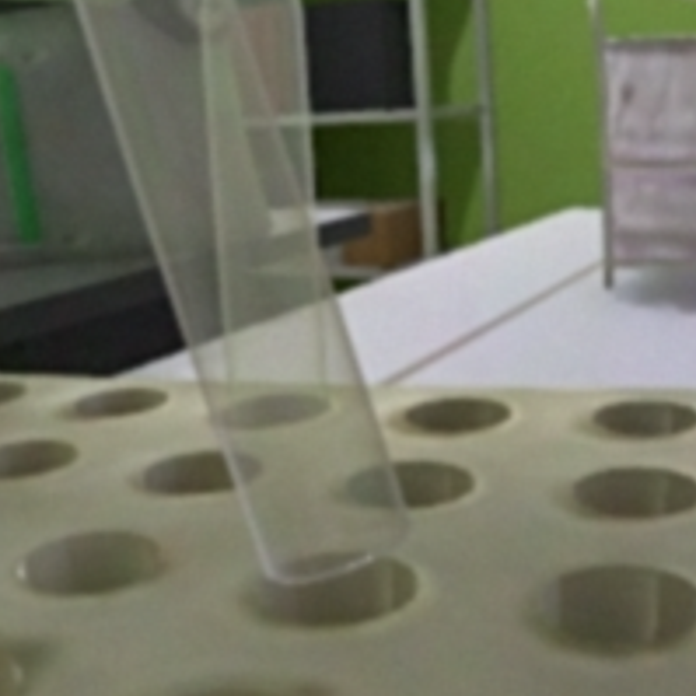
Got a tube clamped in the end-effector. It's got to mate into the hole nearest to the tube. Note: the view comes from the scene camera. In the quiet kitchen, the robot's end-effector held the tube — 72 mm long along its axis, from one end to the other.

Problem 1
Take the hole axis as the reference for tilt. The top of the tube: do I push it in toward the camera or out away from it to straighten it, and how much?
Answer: In toward the camera, 10 degrees
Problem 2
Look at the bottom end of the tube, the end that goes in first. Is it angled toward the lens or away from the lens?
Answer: toward
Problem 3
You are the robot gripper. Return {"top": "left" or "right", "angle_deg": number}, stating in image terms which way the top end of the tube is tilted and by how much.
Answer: {"top": "left", "angle_deg": 15}
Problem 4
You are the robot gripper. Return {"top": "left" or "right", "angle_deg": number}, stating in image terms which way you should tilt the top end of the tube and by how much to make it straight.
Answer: {"top": "right", "angle_deg": 15}
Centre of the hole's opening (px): [338, 586]
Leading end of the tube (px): [340, 554]
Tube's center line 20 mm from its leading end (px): [252, 297]
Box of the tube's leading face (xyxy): [267, 525, 413, 585]
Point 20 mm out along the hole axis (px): [322, 326]
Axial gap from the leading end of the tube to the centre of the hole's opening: 2.7 mm
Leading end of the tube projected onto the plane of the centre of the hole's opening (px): [342, 586]
